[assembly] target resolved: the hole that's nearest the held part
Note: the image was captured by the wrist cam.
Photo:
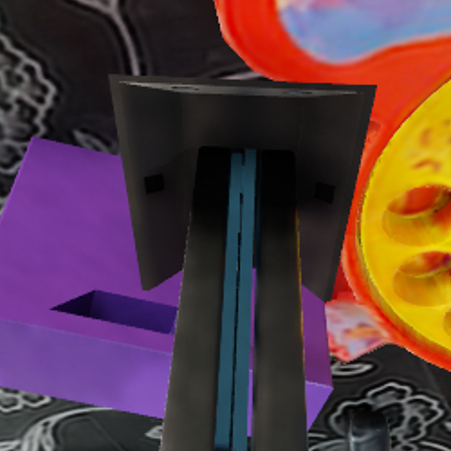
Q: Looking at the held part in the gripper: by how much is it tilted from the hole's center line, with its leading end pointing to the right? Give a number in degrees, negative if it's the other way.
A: 12

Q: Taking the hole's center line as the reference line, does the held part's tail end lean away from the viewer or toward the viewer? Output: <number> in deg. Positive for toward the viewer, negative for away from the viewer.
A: 15

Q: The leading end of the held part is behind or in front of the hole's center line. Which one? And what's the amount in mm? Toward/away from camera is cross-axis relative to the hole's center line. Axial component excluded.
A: in front, 4 mm

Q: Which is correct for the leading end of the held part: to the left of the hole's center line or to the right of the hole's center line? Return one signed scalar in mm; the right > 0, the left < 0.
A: 20
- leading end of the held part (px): (236, 279)
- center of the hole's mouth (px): (135, 312)
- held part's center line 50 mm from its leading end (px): (240, 131)
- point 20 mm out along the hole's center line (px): (151, 258)
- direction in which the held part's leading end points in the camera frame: [0.03, 0.68, 0.73]
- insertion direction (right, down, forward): [-0.24, 0.79, 0.57]
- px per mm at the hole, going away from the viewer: 3.2
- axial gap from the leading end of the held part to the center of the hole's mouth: 28 mm
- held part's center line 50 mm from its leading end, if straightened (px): (310, 100)
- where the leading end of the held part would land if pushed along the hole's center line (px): (205, 354)
